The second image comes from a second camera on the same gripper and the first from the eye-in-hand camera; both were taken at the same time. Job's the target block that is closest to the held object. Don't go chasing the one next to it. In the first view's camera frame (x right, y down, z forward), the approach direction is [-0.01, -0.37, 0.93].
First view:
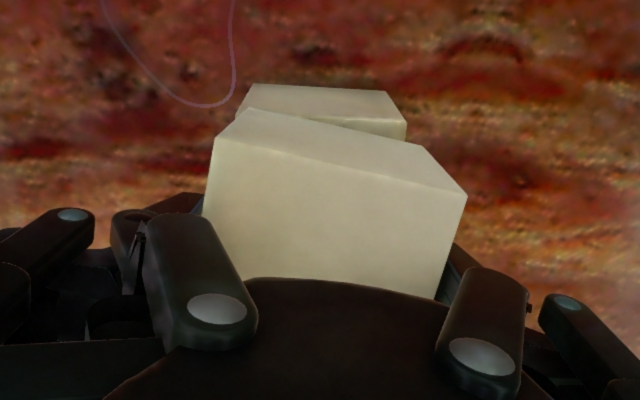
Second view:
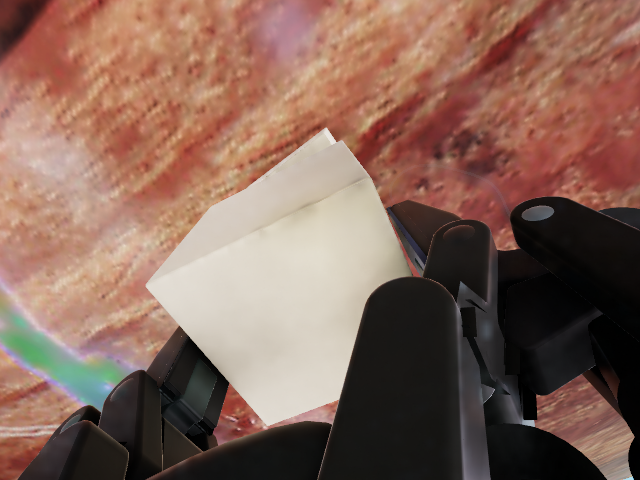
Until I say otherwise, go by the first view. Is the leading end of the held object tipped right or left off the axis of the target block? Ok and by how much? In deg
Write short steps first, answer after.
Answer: Leading end at (317, 207)
50 mm back along its center line: (316, 266)
If it were straight, that would be at (318, 280)
The difference has a component of 2.0 px left
At about 3.79 px/mm, that's 2.0 / 3.79 = 0.5 mm
Its tail end leans asin(0.5 / 50) = 1° that way, so its leading end points right
Answer: 1° right
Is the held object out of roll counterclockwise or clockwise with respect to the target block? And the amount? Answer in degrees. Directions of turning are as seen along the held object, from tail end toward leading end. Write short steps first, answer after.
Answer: Across its leading end, its midline runs from (233, 189) to (399, 226)
Matched to the target block, that would run from (231, 202) to (402, 212)
So it's rolled about 10° clockwise
Answer: 10° clockwise
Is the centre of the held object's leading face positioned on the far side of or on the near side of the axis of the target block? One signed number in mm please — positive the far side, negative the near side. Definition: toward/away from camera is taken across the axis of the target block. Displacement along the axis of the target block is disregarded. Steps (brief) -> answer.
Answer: The first view: leading end at (317, 207), target block at (316, 198)
The second view: leading end at (307, 235), target block at (309, 228)
Let g be the gap along the axis, d the offset away from the first view's camera, and s the offset to the right in the first view
s ≈ 0.1 mm
In the first view it looks 3.3 mm out along the axis: 0.37 g + 0.93 d = 3.3
In the second view it looks 2.8 mm out along the axis: 0.34 g - 0.6 d + 0.72 s = 2.8
Solving: g = 8.4 mm, d = 0.2 mm
Answer: +0.2
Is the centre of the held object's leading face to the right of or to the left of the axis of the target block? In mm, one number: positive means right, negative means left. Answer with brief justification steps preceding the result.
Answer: Leading end at (317, 207), target block at (316, 198)
Gap along the axis ≈ 8.4 mm
Pushed straight on, it lands at (317, 198)
Its miss has a component of 0.3 px right
Scale that way ≈ 2.73 px/mm
Offset = 0.3 / 2.73 = 0.1 mm
Answer: +0.1
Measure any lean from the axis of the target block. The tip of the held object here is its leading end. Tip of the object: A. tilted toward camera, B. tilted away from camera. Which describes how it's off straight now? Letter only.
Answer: B
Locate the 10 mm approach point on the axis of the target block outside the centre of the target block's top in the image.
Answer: (316, 209)
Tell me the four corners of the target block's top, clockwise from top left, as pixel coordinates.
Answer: (234, 111), (408, 121), (389, 275), (234, 267)
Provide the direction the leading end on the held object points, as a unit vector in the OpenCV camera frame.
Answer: [0.00, -0.30, 0.96]
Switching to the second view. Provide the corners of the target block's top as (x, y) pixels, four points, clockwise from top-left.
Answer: (216, 213), (324, 131), (400, 243), (298, 307)
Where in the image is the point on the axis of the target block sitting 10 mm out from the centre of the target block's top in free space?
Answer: (308, 236)
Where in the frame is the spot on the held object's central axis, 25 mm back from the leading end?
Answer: (307, 263)
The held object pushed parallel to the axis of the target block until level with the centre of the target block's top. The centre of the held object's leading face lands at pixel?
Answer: (309, 228)
